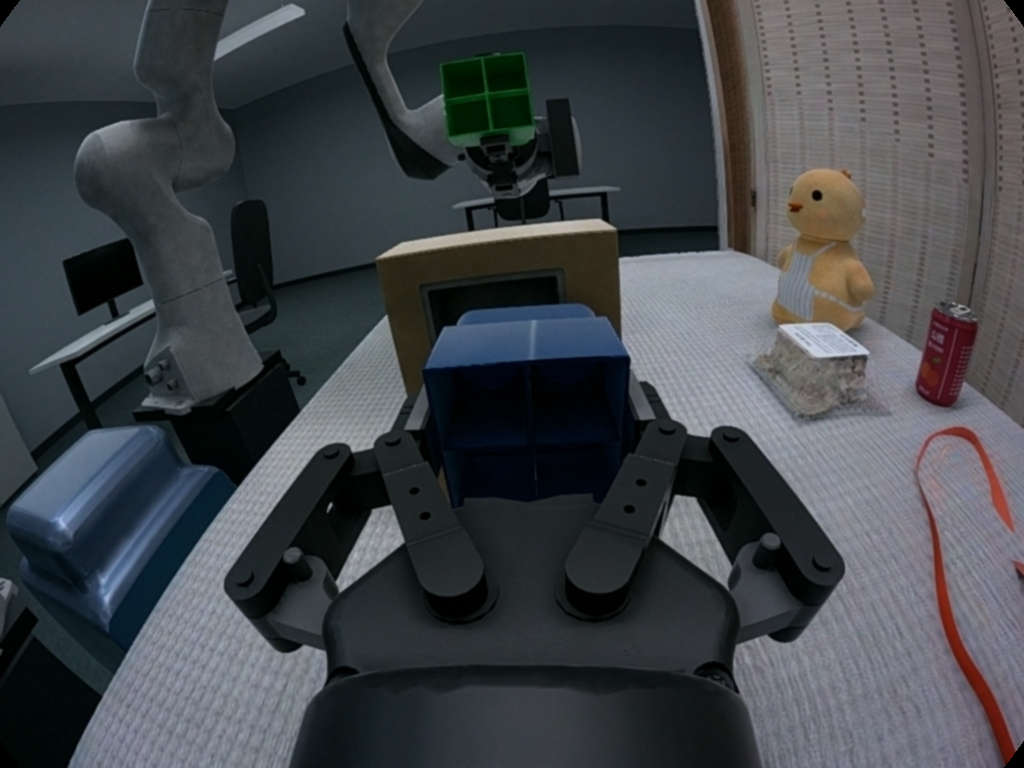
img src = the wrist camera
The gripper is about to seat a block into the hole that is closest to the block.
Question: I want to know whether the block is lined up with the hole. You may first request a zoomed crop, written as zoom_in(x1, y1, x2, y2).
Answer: zoom_in(350, 180, 700, 530)
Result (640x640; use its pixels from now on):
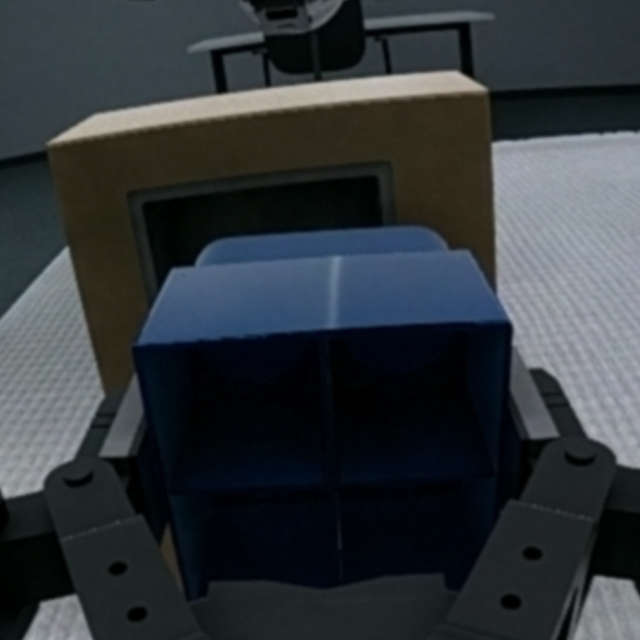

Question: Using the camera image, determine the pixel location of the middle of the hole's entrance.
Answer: [273, 298]

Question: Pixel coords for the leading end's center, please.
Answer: [328, 347]

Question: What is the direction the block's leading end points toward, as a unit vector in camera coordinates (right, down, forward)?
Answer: [0.03, -0.47, 0.88]

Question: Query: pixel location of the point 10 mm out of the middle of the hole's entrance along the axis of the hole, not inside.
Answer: [271, 312]

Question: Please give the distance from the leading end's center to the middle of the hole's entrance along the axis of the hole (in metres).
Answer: 0.0282 m

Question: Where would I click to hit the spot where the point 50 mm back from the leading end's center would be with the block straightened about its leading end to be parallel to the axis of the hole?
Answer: [330, 460]

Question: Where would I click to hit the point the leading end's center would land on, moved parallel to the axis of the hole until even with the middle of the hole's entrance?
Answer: [327, 303]

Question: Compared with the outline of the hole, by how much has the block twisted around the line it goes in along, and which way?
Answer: Clockwise, 2°.

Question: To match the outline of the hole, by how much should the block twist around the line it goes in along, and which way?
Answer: Anticlockwise, 2°.

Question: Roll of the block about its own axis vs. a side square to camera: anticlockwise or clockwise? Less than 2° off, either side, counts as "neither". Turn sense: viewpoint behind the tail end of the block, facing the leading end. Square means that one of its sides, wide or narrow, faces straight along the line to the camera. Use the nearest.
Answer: anticlockwise

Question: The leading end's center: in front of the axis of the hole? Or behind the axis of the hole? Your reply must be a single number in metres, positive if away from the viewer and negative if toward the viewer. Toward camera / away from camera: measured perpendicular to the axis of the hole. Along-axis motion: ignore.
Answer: 0.0006

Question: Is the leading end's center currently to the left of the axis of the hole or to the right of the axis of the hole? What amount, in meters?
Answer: right, 0.0150 m

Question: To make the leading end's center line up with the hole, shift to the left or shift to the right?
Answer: left

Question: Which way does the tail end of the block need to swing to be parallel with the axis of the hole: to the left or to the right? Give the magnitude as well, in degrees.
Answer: 0°
